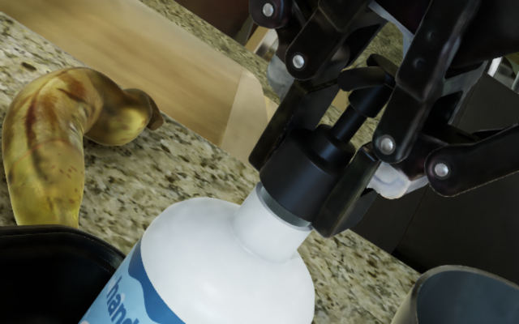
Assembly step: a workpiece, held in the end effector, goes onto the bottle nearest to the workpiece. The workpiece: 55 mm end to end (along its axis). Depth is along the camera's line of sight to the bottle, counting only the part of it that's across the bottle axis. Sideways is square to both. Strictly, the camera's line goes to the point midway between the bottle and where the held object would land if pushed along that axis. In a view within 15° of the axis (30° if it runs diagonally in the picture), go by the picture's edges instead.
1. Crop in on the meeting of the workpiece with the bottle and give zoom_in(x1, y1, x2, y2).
zoom_in(230, 40, 460, 270)
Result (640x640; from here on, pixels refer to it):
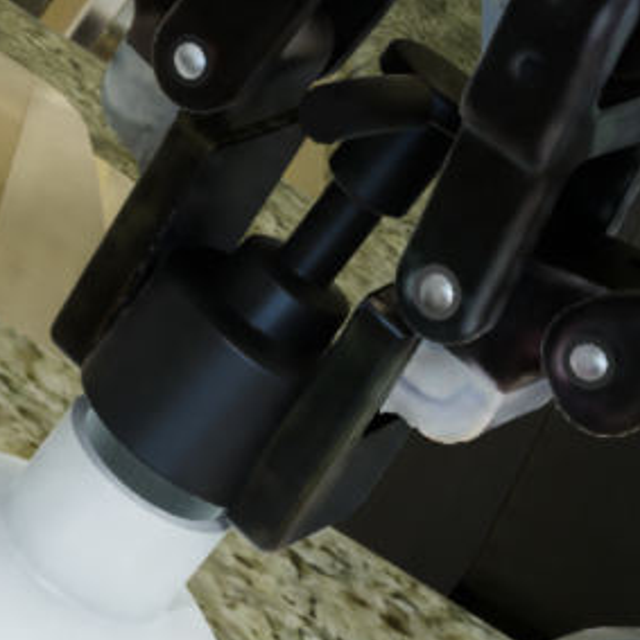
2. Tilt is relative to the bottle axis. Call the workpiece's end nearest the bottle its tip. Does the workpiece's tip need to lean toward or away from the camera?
It needs to lean away from the camera.
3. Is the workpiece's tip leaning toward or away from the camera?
It's leaning toward the camera.
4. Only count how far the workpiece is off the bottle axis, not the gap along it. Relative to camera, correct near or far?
Near
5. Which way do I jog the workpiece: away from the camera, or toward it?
toward
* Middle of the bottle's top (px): (155, 460)
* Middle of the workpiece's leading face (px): (173, 434)
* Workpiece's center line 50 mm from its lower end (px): (424, 113)
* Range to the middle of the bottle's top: 35.9 cm
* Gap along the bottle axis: 2.9 mm
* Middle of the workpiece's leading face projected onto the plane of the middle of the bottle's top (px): (160, 451)
